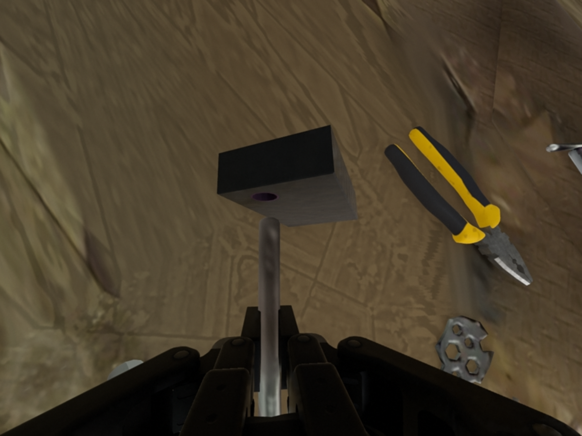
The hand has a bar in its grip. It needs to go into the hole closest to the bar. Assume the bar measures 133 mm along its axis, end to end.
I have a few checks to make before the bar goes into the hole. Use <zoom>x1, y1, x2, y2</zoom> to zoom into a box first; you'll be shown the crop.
<zoom>170, 170, 320, 320</zoom>
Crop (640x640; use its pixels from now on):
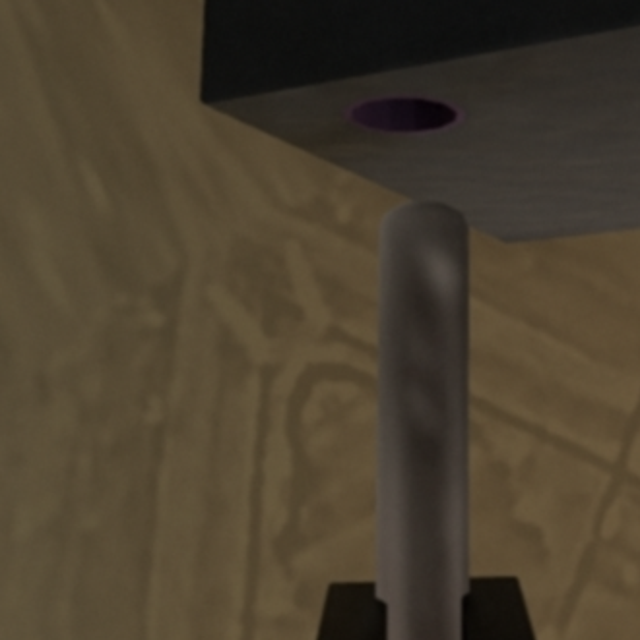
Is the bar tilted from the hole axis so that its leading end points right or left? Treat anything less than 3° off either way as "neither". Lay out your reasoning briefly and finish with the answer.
Leading end at (423, 200)
50 mm back along its center line: (425, 584)
If it were straight, that would be at (427, 593)
The difference has a component of 1.5 px left
At about 7.98 px/mm, that's 1.5 / 7.98 = 0.2 mm
Its back end leans asin(0.2 / 50) = 0° that way
So: neither
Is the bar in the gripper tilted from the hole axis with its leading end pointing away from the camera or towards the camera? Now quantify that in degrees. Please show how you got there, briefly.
If it were straight, the bar would be seen about 76° from end-on
It's seen about 83° from end-on
Its back end leans 83 - 76 = 7° away from the camera, so its leading end points towards the camera
So: towards, 7°
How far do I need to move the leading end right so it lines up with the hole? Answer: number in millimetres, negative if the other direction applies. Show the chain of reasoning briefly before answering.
Leading end at (423, 200), hole at (404, 115)
Gap along the axis ≈ 11.1 mm
Pushed straight in, it lands at (422, 122)
Its miss has a component of 18.0 px right
Scale that way ≈ 7.39 px/mm
Offset = 18.0 / 7.39 = 2.4 mm
So: -2.4
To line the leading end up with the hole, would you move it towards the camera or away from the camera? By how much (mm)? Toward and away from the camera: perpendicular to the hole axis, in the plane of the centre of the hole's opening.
towards, 2.6 mm
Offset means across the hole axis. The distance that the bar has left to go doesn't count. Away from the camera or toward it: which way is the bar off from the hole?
away
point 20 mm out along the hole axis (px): (405, 261)
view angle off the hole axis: 71°
